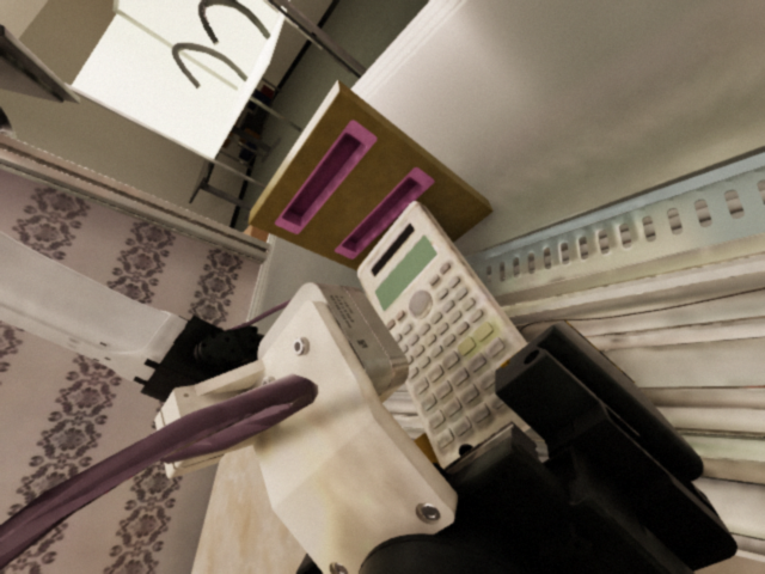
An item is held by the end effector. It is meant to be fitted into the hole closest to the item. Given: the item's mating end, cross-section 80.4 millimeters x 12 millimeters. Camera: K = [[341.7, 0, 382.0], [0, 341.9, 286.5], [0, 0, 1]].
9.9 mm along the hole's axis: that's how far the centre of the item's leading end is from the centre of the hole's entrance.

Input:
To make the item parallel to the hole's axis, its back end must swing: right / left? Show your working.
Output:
Leading end at [387, 238]
50 mm back along its center line: [410, 279]
If it were straight, that would be at [396, 286]
The difference has a component of 14.9 px right
At about 1.36 px/mm, that's 14.9 / 1.36 = 11.0 mm
Its back end leans asin(11.0 / 50) = 13° that way, so its leading end points left
Answer: left
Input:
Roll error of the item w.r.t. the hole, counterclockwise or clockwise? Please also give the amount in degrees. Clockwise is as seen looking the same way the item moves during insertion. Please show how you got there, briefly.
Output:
Across its leading end, its midline runs from [361, 270] to [417, 203]
Matched to the hole, that would run from [362, 270] to [416, 203]
So it's rolled about 0°
Answer: 0 degrees
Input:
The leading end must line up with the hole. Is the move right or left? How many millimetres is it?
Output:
left, 3.2 mm
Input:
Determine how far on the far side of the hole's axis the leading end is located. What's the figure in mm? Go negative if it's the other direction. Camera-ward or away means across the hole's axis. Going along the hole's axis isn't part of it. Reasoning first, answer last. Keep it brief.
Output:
Leading end at [387, 238], hole at [380, 218]
Gap along the axis ≈ 9.9 mm
Pushed straight in, it lands at [386, 230]
Its miss has a component of 12.5 px to the far side
Scale that way ≈ 0.89 px/mm
Offset = 12.5 / 0.89 = 14.0 mm
Answer: 14.0
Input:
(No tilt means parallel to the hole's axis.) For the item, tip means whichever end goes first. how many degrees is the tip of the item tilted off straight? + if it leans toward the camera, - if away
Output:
-5°
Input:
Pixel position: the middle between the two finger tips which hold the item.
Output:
[483, 403]
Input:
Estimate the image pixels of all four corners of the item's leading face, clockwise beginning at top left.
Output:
[411, 200], [422, 206], [367, 272], [356, 268]
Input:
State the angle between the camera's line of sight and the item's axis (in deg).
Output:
43 degrees
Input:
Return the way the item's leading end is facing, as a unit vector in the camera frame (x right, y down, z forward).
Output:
[-0.33, -0.68, 0.65]
